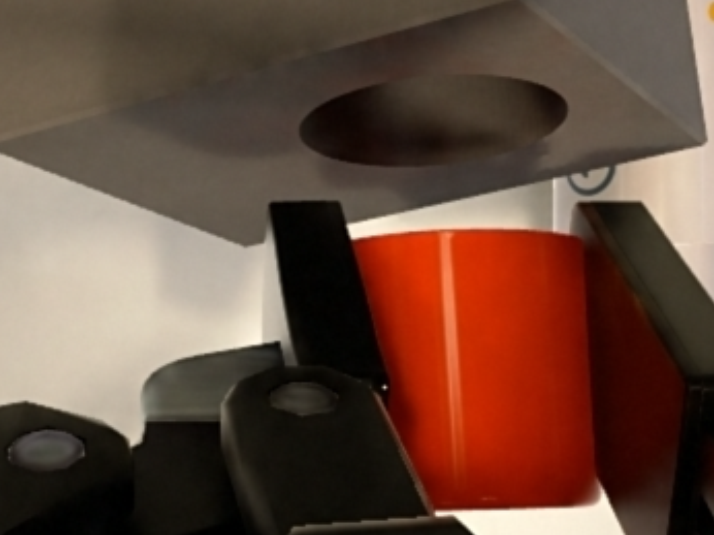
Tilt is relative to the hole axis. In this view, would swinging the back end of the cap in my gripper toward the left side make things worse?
Yes
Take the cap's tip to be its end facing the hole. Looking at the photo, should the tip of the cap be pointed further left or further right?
It should be pointed further left.
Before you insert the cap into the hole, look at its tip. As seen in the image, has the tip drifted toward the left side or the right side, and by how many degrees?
The right side, 3 degrees
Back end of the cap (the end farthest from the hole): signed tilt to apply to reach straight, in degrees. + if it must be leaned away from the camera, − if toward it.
-7°
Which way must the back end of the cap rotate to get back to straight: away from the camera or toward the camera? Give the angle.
Toward the camera, 7°
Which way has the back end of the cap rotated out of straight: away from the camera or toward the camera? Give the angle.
Away from the camera, 7°
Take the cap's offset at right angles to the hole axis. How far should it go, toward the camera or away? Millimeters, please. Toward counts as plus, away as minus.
-4.3 mm
